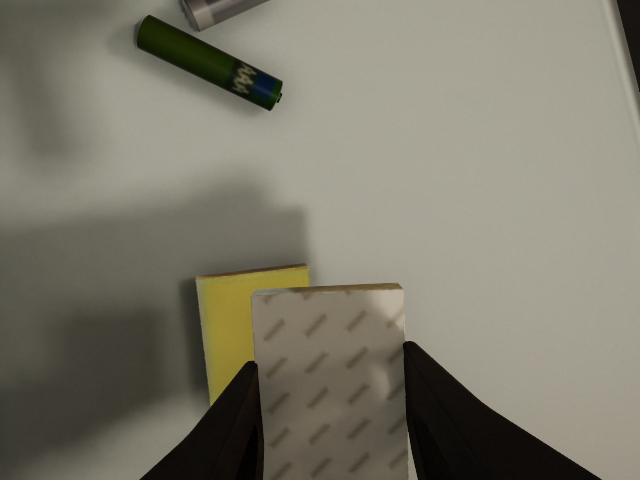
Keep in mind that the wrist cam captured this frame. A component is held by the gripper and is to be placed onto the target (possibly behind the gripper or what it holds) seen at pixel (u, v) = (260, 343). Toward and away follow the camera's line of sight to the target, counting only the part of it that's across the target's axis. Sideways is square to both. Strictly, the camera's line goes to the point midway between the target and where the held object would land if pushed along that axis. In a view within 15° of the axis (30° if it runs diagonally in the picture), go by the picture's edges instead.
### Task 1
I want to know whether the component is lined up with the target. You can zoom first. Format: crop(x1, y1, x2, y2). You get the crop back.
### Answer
crop(120, 110, 490, 480)
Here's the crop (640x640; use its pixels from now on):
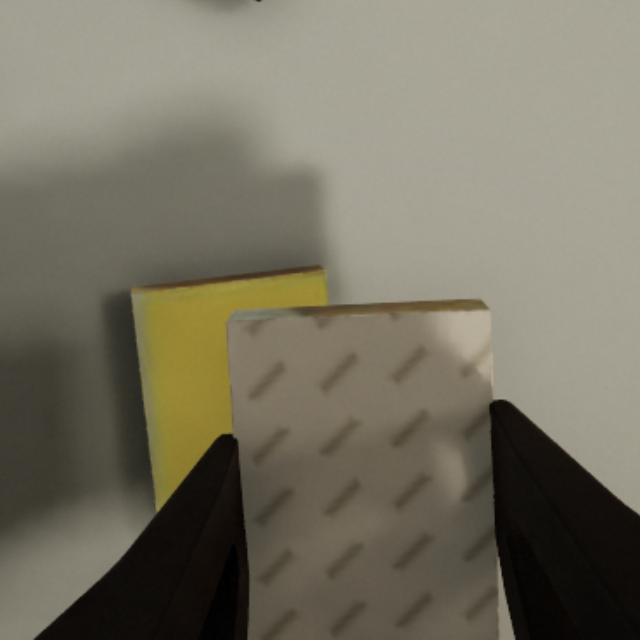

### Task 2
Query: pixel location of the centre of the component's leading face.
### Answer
(364, 468)

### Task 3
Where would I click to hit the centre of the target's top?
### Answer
(242, 404)

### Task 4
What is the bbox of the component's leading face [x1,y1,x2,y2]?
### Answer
[233, 297, 490, 631]

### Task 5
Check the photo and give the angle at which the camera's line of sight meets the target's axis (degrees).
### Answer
22.2

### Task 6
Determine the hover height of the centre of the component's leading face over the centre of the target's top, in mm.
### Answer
44

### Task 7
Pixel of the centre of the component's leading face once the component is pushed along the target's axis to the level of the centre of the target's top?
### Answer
(307, 372)

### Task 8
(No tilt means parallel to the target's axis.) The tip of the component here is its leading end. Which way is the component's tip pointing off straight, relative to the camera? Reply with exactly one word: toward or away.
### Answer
away

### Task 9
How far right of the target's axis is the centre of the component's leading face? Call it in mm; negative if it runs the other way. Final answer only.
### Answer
+14

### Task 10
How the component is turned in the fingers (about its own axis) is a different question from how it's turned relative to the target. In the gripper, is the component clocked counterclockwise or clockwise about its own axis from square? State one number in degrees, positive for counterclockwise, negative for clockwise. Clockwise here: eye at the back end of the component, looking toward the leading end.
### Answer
-1.2

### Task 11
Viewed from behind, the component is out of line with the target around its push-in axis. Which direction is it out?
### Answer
Clockwise
